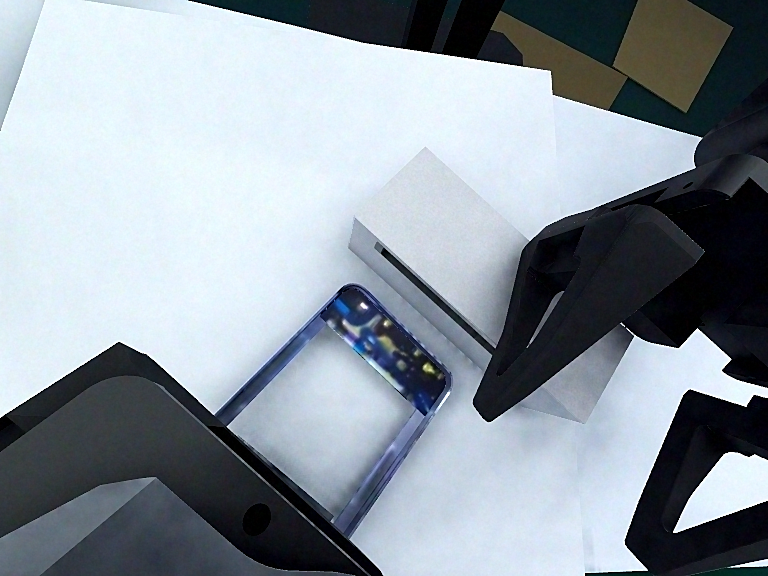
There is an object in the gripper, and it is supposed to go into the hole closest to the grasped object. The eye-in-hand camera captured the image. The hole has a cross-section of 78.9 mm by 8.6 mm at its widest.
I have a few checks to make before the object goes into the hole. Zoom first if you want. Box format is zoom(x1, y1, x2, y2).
zoom(280, 186, 670, 576)
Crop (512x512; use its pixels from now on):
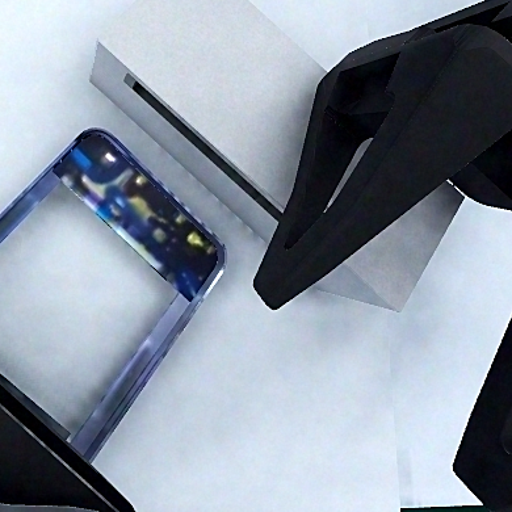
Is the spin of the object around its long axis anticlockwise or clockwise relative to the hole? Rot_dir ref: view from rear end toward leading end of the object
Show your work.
Across its leading end, its midline runs from (102, 127) to (224, 246)
Matched to the hole, that would run from (100, 128) to (227, 246)
So it's rolled about 5° clockwise
=> clockwise
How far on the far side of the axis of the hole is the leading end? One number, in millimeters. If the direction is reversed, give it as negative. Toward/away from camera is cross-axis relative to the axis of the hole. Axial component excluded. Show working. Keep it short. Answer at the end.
Leading end at (164, 187), hole at (216, 159)
Gap along the axis ≈ 15.0 mm
Pushed straight in, it lands at (187, 160)
Its miss has a component of 18.4 px further from the camera
Scale that way ≈ 0.86 px/mm
Offset = 18.4 / 0.86 = 21.4 mm
=> 21.4
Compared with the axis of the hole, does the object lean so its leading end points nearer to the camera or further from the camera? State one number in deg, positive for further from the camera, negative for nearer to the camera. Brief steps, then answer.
If it were straight, the object would be seen about 77° from end-on
It's seen about 72° from end-on
Its rear end leans 77 - 72 = 5° nearer to the camera, so its leading end points further from the camera
=> 5
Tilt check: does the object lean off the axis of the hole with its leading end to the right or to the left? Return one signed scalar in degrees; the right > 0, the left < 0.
0
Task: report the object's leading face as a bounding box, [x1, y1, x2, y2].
[100, 125, 229, 246]
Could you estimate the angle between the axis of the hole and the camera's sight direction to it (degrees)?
69 deg
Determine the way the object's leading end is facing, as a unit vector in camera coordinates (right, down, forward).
[0.64, -0.68, 0.36]
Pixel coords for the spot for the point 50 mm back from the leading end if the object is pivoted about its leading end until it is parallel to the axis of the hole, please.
(77, 290)
